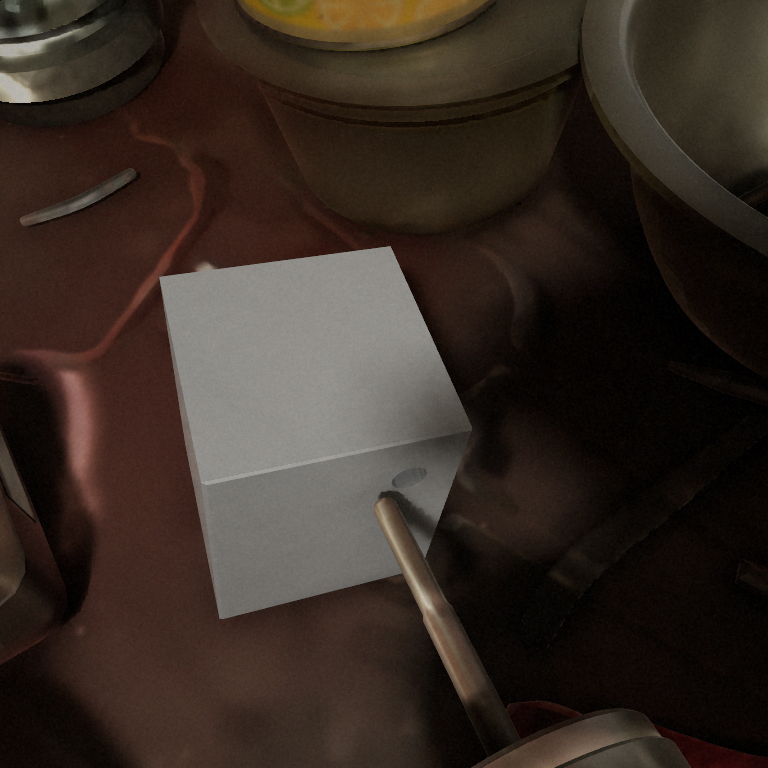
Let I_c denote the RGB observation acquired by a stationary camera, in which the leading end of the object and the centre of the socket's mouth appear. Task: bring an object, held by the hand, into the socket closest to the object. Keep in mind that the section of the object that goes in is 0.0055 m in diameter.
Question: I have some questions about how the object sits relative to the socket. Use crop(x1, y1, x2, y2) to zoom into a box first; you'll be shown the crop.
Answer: crop(240, 450, 480, 690)
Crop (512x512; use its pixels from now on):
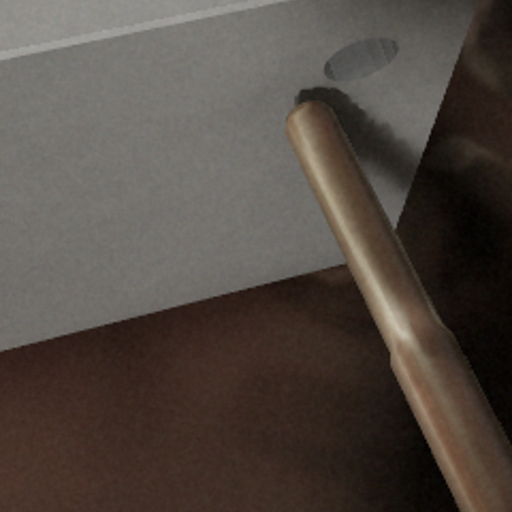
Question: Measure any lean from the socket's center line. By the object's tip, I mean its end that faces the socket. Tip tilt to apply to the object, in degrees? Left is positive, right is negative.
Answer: -6.2°
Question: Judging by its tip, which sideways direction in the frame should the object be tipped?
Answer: Right
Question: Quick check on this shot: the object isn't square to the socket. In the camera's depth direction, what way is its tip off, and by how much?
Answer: Away from the camera, 8.2°
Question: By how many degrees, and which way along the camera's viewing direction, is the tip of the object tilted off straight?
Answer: 8.2° away from the camera
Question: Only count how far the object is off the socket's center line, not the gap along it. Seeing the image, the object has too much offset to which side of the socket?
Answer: The left
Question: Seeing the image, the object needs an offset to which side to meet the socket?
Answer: The right
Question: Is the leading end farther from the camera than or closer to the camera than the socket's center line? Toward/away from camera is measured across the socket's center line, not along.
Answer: Closer
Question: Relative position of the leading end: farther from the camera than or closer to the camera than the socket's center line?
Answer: Closer
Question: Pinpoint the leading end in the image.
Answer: [305, 114]
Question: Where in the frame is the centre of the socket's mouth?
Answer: [361, 59]
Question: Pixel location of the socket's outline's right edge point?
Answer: [398, 45]
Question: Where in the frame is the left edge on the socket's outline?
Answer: [323, 73]
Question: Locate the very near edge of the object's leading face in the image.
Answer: [299, 100]
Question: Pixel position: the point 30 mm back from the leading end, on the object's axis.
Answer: [450, 405]
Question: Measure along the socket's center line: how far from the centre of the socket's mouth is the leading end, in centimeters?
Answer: 0.4 cm
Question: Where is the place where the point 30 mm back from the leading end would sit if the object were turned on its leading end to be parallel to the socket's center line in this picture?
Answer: [418, 439]
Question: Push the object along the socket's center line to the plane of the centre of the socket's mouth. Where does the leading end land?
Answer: [291, 74]
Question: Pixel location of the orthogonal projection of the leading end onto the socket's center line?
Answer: [376, 99]
